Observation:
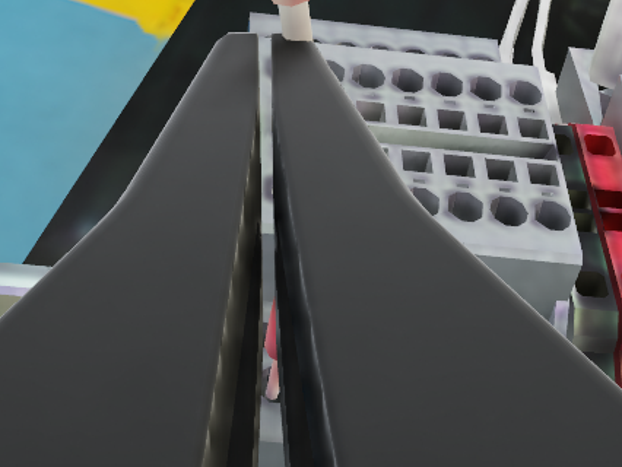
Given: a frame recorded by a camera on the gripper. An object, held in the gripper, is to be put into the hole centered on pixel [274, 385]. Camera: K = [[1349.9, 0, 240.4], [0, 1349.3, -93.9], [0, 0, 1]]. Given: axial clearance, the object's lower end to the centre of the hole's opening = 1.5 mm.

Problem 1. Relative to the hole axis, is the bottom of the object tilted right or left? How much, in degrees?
Right, 8 degrees
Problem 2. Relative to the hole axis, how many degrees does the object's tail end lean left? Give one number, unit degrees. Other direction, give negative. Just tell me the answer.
+8
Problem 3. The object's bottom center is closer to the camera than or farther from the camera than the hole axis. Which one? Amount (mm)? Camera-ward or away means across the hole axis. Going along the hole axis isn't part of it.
Closer, 2.4 mm
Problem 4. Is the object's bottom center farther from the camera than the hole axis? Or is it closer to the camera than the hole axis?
Closer
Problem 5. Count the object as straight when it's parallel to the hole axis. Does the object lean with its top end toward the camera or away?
toward
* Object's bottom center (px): (273, 394)
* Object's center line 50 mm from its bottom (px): (257, 55)
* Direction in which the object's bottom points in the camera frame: [0.04, 0.79, 0.61]
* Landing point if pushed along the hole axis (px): (271, 403)
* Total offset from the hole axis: 2.4 mm
